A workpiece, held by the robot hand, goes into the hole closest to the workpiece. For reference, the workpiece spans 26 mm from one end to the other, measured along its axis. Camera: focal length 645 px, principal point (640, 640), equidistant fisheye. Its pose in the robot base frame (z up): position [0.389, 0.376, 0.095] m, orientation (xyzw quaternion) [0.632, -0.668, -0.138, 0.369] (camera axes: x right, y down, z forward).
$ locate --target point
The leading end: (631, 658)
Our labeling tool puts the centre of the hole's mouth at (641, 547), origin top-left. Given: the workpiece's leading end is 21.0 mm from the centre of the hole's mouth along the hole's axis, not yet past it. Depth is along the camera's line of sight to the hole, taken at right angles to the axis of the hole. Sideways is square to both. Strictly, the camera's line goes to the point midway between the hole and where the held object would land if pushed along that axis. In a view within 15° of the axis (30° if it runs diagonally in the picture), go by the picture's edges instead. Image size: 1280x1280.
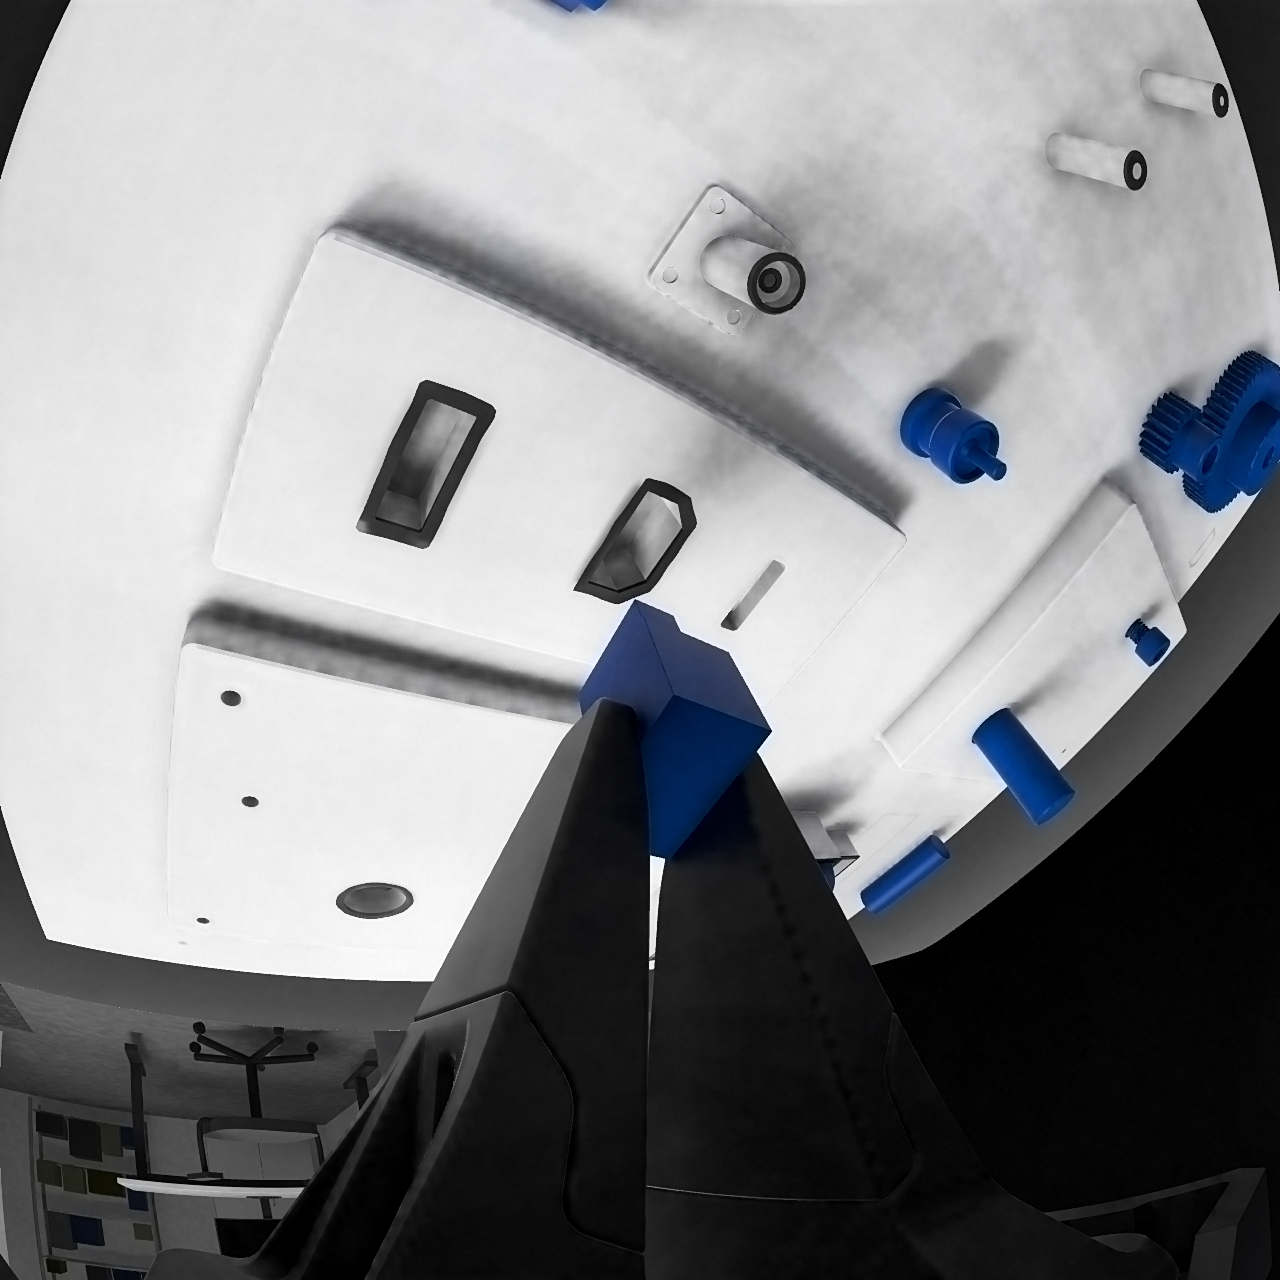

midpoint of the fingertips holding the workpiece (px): (644, 739)
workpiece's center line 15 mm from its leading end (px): (652, 725)
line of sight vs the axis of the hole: 39°
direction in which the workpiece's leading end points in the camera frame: [-0.18, -0.50, 0.85]
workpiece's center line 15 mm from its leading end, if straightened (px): (669, 740)
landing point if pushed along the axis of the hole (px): (590, 570)
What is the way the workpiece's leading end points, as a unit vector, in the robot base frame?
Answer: [-0.20, -0.15, -0.97]
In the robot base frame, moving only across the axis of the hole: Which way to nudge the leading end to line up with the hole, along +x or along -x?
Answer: +x
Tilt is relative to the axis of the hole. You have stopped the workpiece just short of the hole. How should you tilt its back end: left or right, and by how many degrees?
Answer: Right, 3°
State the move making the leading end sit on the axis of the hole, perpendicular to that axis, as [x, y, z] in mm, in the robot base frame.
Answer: [3.2, -8.4, 0.0]
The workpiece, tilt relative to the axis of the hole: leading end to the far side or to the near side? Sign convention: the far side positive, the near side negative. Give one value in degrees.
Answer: +14
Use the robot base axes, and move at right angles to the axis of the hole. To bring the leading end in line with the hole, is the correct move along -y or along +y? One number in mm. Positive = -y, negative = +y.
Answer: +8.4
